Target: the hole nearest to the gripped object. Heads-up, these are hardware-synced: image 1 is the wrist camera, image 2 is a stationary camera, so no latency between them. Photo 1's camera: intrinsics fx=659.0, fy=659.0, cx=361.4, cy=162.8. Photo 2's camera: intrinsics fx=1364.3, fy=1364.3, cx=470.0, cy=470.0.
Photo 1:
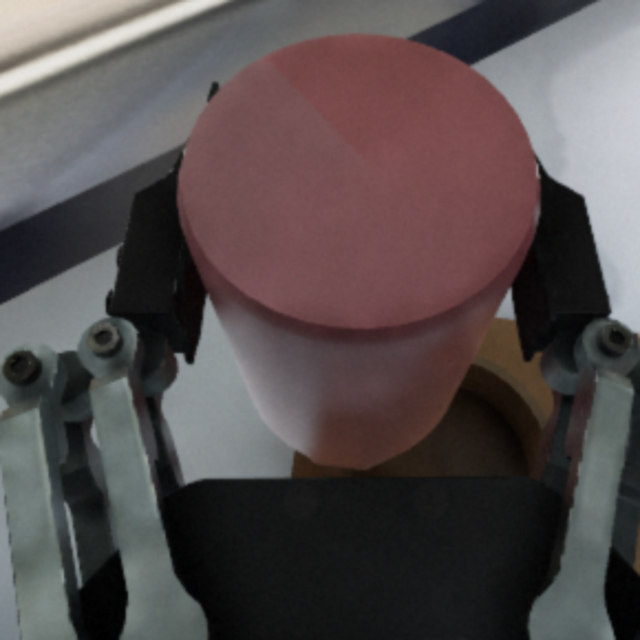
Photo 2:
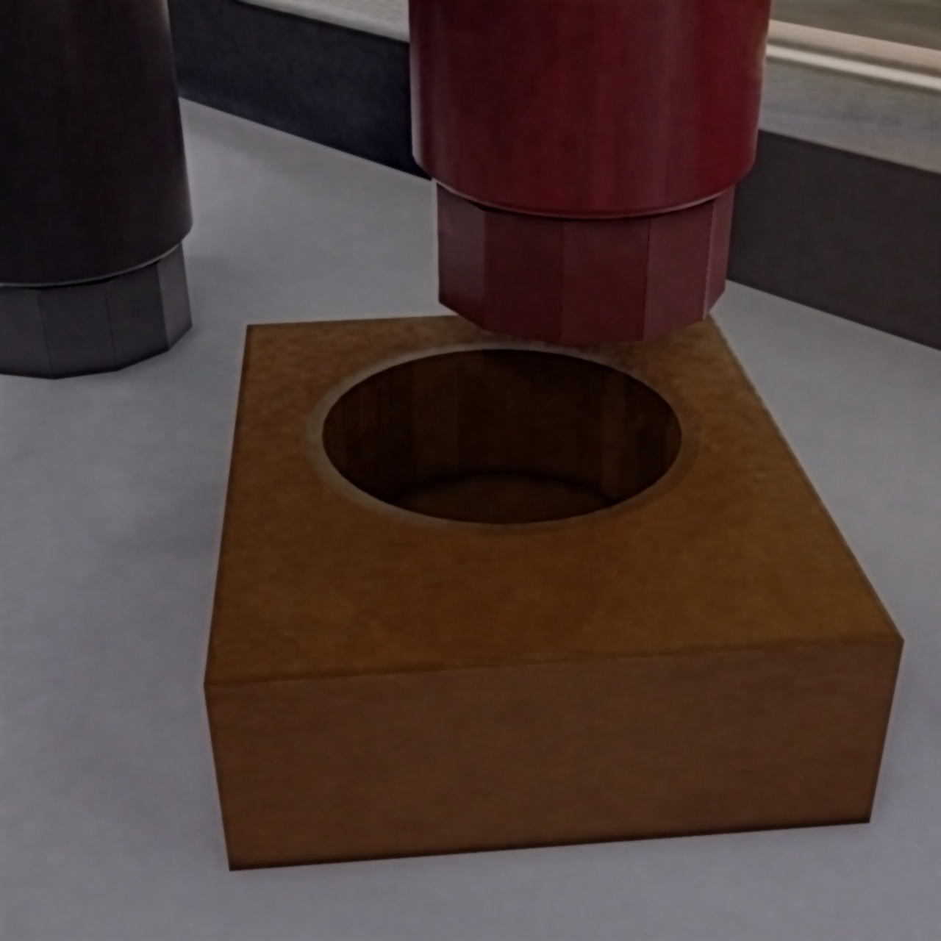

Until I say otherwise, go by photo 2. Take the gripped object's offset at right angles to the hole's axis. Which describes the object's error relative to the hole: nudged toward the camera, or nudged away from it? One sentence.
It's nudged away from the camera.
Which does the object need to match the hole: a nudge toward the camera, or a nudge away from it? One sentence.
It needs a nudge toward the camera.
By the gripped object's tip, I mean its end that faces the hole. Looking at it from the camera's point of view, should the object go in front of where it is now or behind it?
front
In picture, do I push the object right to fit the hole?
No
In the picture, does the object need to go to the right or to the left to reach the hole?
It needs to go to the left.
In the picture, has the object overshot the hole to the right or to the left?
It has overshot to the right.
